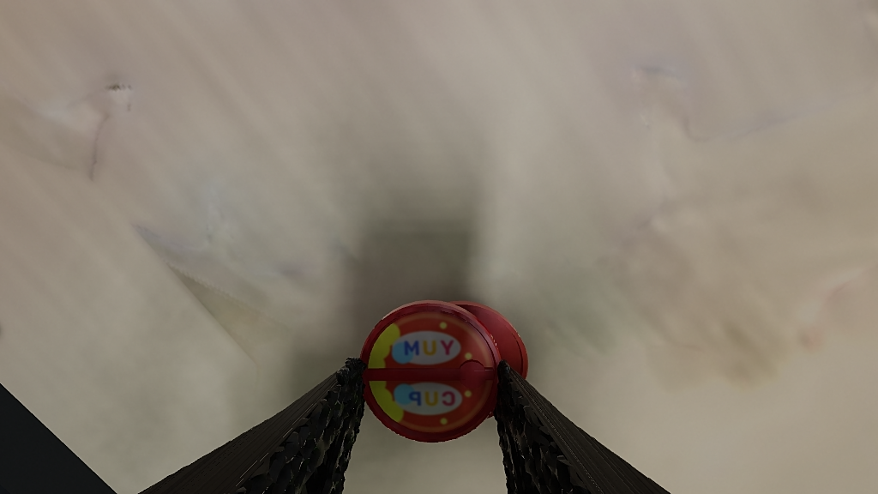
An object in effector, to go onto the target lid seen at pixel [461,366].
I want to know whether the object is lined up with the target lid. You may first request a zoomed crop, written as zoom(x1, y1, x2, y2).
zoom(300, 194, 600, 494)
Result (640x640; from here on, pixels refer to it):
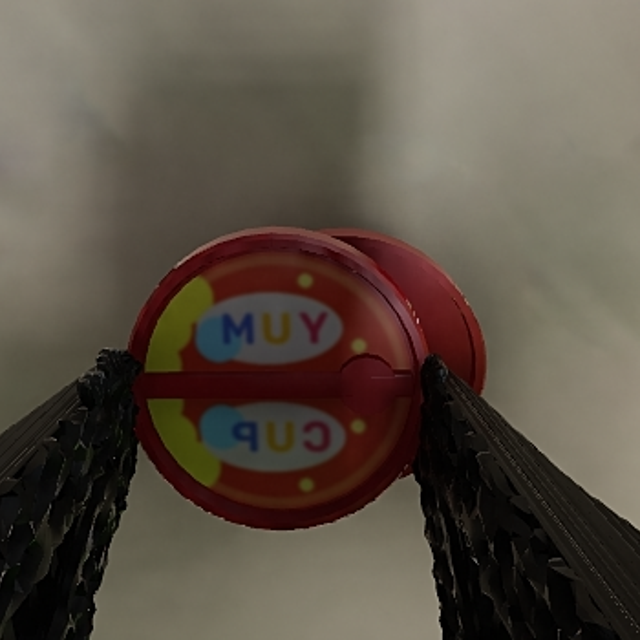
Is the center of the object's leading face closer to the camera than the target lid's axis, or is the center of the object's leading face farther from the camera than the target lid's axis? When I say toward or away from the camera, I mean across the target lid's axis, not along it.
Closer
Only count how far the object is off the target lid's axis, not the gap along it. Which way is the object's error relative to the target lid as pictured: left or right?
Left
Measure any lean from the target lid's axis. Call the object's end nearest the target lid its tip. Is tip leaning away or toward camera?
away
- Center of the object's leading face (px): (278, 372)
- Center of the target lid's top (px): (343, 367)
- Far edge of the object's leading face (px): (274, 512)
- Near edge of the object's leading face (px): (281, 226)
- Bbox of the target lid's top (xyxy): [205, 236, 483, 488]
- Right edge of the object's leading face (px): (428, 379)
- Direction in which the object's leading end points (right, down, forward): [0.04, -0.07, 1.00]
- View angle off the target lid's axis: 34°
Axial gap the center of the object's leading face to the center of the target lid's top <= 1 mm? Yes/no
No
